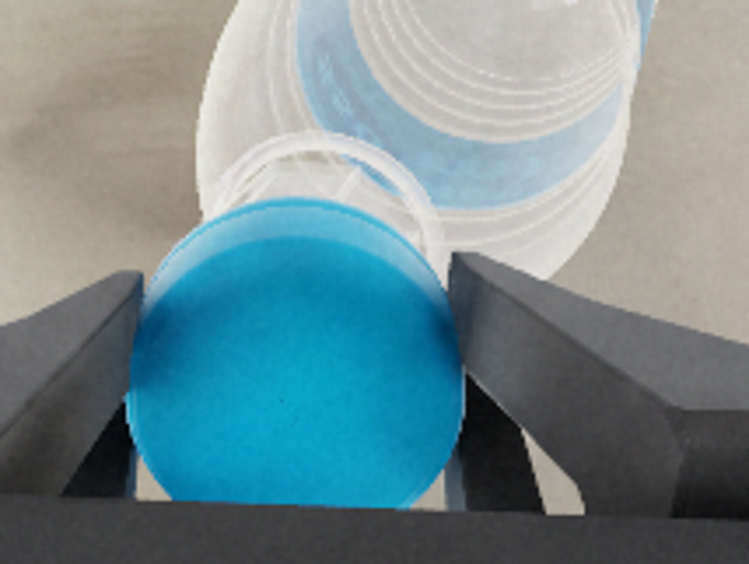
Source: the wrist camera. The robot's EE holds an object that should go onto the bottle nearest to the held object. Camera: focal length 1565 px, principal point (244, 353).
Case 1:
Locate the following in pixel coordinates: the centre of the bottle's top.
(294, 294)
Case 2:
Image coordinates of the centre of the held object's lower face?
(295, 349)
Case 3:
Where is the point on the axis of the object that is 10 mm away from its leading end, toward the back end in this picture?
(294, 387)
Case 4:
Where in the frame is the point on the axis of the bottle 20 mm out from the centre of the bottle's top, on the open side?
(244, 366)
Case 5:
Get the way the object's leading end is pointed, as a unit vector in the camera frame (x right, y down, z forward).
[0.03, -0.37, 0.93]
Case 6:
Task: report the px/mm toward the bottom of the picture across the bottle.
7.9
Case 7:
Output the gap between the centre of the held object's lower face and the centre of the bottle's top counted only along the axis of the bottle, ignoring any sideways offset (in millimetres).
22.0 mm
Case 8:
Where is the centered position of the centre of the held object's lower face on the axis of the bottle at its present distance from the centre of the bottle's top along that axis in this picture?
(239, 375)
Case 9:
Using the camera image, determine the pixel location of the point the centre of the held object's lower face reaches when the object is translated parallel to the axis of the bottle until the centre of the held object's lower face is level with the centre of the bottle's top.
(344, 269)
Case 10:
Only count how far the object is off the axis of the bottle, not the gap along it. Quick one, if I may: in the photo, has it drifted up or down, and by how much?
Up, 3.8 mm
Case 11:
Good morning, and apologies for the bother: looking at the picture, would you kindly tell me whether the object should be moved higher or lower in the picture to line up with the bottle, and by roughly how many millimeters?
Lower, by 3.8 mm
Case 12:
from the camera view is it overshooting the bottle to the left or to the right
to the right
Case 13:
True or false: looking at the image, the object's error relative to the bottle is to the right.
True
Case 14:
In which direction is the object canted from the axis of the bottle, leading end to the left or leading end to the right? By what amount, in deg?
left, 15°
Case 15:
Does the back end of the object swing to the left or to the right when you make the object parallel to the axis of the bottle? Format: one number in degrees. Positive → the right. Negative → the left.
-15
